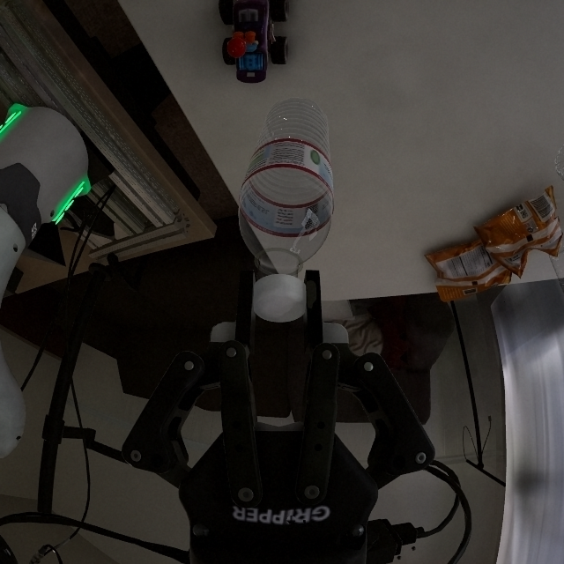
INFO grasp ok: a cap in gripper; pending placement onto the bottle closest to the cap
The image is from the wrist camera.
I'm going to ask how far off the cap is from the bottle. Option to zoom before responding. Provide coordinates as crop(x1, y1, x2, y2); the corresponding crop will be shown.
crop(220, 220, 320, 320)
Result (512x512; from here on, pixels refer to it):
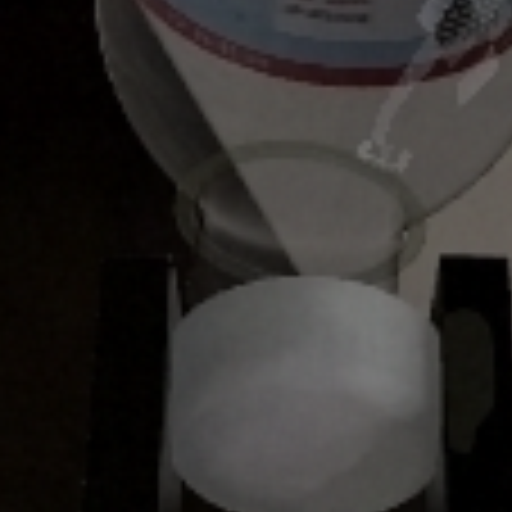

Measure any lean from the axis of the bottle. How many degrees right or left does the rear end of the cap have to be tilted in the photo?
5° left.

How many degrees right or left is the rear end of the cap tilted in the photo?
5° right.

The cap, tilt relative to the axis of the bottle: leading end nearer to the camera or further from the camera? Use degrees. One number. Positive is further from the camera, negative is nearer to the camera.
7

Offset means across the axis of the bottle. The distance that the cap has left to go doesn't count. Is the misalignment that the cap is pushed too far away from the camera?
No

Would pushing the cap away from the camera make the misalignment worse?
No

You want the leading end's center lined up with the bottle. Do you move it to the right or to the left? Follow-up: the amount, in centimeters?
Left, 0.2 cm

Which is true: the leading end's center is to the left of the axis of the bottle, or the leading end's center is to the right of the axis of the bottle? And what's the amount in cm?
Right, 0.2 cm
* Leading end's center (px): (306, 362)
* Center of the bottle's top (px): (289, 301)
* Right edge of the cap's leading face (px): (445, 370)
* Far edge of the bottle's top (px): (284, 354)
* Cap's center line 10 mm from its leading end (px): (305, 445)
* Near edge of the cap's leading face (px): (317, 272)
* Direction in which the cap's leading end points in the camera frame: [0.01, -0.79, 0.61]
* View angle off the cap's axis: 54 degrees
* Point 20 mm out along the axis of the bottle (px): (268, 471)
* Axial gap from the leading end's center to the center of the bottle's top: 0.9 cm
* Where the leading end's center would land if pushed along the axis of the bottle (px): (315, 289)
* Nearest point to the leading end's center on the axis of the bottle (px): (280, 373)
